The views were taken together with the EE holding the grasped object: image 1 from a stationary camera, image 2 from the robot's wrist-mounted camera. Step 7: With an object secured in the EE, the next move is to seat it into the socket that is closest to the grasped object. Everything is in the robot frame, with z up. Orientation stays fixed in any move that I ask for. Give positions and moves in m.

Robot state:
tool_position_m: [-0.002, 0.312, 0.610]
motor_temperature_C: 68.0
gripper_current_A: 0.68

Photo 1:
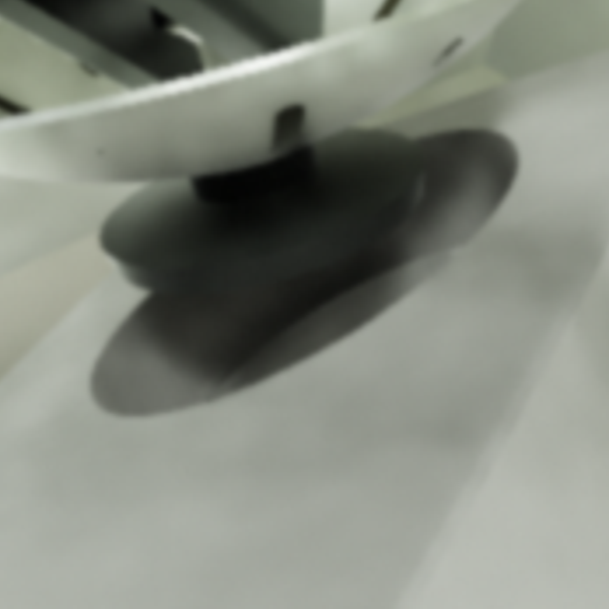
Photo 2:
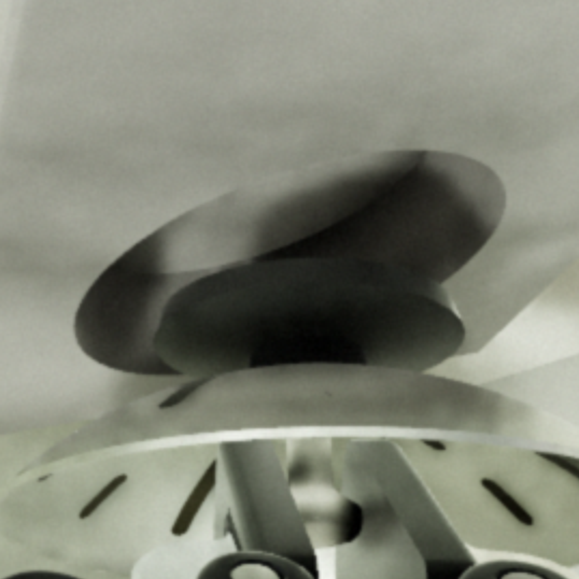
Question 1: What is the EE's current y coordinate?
0.312
